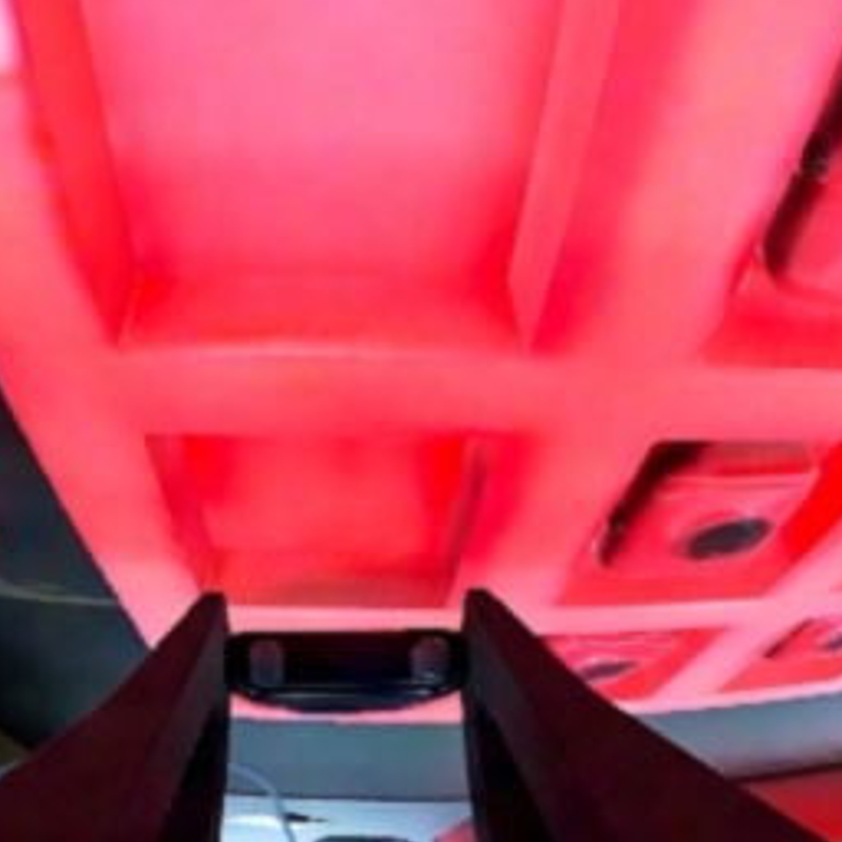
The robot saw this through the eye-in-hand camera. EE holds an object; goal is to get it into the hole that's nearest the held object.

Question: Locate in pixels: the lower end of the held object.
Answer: [344, 645]
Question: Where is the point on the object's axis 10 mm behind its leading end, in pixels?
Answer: [344, 709]
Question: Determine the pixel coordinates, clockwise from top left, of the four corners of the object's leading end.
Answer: [216, 628], [477, 624], [436, 655], [246, 658]
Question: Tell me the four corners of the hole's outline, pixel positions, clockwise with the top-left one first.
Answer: [138, 430], [502, 436], [446, 609], [202, 603]
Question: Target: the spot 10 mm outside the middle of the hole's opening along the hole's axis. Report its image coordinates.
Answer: [319, 594]
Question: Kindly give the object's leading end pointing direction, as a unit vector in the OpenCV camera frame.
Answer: [0.00, -0.92, 0.38]
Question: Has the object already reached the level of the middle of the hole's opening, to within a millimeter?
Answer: No
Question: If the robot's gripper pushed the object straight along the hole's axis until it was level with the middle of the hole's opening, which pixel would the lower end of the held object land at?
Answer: [346, 545]
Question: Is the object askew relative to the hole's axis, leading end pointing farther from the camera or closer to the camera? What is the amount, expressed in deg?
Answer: 12.9 deg closer
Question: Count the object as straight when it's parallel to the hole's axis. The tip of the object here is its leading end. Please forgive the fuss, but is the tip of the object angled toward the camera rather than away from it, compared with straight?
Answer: Yes
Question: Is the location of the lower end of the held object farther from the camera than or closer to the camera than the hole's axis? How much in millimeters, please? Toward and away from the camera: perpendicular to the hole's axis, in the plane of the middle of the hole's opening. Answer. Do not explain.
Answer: 2 mm farther
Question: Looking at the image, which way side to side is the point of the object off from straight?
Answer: Left
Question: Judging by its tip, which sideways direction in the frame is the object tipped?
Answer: Left
